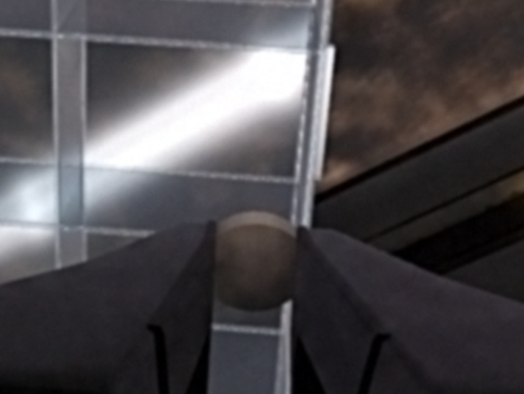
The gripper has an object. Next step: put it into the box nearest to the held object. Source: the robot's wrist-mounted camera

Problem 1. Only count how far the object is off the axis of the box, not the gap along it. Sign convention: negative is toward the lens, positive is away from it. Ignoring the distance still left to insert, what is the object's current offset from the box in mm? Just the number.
6.9
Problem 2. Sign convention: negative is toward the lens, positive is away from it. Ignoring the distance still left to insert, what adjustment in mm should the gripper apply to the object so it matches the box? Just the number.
-6.9
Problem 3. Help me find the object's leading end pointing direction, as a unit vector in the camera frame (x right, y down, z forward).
[0.04, -0.57, 0.82]
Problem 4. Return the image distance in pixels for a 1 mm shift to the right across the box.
8.3
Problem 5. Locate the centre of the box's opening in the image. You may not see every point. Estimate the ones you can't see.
[182, 143]
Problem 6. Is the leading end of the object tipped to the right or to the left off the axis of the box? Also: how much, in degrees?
left, 4°
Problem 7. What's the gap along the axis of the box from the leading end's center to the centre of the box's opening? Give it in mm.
11.2 mm
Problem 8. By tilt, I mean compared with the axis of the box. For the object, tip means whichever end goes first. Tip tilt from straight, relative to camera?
7° toward the camera.
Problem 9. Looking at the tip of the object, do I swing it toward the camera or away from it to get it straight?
Away
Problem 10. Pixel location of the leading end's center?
[254, 250]
